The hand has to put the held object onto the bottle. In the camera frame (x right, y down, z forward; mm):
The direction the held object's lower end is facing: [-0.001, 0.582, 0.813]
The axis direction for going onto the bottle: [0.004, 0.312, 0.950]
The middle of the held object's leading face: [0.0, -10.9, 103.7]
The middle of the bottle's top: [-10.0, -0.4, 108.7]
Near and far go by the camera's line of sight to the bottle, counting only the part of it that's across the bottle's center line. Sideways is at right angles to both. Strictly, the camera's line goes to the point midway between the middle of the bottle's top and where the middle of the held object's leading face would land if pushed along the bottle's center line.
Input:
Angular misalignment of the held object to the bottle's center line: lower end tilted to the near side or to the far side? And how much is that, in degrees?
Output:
Near side, 17.2°
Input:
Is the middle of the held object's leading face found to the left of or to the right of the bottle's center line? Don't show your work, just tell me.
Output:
Right
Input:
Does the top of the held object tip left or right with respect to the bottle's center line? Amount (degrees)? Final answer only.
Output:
Right, 2.6°
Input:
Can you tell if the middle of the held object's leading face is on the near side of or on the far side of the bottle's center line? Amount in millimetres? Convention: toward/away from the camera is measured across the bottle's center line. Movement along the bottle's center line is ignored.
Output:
Far side, 6.9 mm
